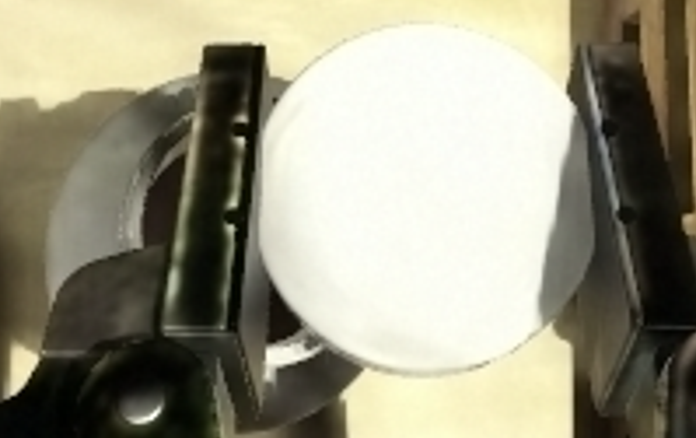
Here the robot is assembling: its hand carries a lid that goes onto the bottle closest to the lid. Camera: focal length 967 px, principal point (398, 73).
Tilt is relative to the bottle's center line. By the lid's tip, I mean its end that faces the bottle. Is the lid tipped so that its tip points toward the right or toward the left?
Its tip points toward the right.

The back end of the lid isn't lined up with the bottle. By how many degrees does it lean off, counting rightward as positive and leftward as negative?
-16°

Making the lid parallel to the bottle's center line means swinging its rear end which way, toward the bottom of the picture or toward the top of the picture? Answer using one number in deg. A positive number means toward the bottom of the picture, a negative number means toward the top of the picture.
2

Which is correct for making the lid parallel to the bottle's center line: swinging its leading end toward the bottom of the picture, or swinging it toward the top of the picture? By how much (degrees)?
2 deg up

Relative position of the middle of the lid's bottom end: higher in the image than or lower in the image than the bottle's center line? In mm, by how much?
1.0 mm higher

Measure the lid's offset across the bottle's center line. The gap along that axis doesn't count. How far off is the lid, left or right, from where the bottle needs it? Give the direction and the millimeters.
16.7 mm right
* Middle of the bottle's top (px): (266, 223)
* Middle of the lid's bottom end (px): (421, 205)
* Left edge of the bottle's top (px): (127, 218)
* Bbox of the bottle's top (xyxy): [127, 93, 393, 364]
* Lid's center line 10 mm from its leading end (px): (425, 188)
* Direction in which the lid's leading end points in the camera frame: [-0.02, 0.32, 0.95]
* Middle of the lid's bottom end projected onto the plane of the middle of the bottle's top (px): (389, 220)
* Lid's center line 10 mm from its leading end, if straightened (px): (449, 193)
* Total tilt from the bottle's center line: 16 deg
